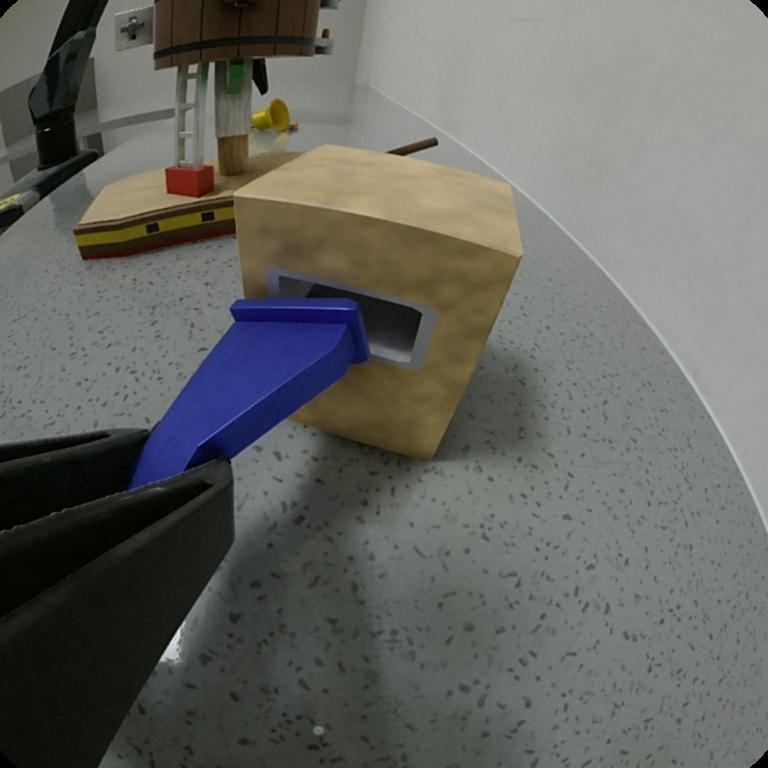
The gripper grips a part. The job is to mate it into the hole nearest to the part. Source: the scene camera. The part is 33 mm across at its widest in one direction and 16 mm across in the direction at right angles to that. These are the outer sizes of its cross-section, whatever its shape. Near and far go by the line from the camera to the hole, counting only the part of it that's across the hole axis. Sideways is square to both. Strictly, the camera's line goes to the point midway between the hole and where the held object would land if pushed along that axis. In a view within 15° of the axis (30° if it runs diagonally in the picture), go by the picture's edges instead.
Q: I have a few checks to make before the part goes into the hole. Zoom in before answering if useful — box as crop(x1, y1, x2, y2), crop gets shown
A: crop(150, 170, 490, 510)
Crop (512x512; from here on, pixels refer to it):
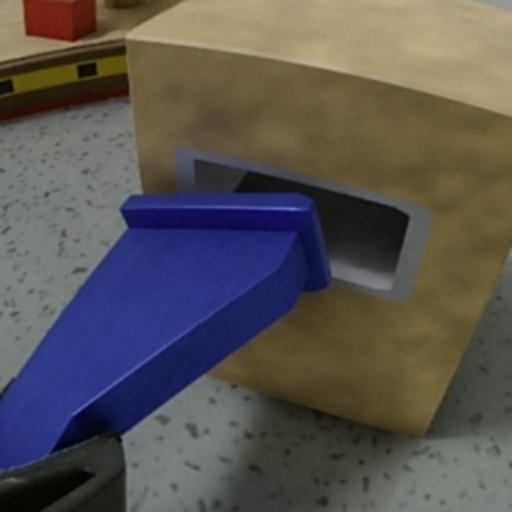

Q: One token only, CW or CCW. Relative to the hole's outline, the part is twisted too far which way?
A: CCW

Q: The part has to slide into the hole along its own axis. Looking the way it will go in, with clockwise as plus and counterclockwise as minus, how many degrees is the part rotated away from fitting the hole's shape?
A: -16°

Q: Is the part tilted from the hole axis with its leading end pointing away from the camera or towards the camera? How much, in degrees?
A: Towards, 1°

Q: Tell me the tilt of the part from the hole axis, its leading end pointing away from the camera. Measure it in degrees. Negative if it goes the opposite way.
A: -1

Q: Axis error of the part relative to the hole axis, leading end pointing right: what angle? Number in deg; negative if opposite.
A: 0

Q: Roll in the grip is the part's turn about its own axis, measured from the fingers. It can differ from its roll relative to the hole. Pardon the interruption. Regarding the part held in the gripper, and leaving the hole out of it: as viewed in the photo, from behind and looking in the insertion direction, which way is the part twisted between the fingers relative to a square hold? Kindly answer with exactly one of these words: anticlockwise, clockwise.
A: anticlockwise

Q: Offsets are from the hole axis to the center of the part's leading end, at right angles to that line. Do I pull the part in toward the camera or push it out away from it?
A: Pull it in toward the camera, 6.4 mm.

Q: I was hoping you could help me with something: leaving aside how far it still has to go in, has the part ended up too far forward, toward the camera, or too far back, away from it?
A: back
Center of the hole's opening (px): (294, 226)
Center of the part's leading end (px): (228, 233)
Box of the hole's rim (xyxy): [193, 158, 411, 292]
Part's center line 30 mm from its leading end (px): (135, 382)
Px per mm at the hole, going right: 6.4
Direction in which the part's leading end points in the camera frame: [0.26, -0.72, 0.64]
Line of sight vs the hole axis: 42°
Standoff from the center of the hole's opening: 2.3 mm
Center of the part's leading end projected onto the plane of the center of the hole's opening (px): (234, 224)
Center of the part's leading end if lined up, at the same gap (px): (289, 235)
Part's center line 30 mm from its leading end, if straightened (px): (137, 380)
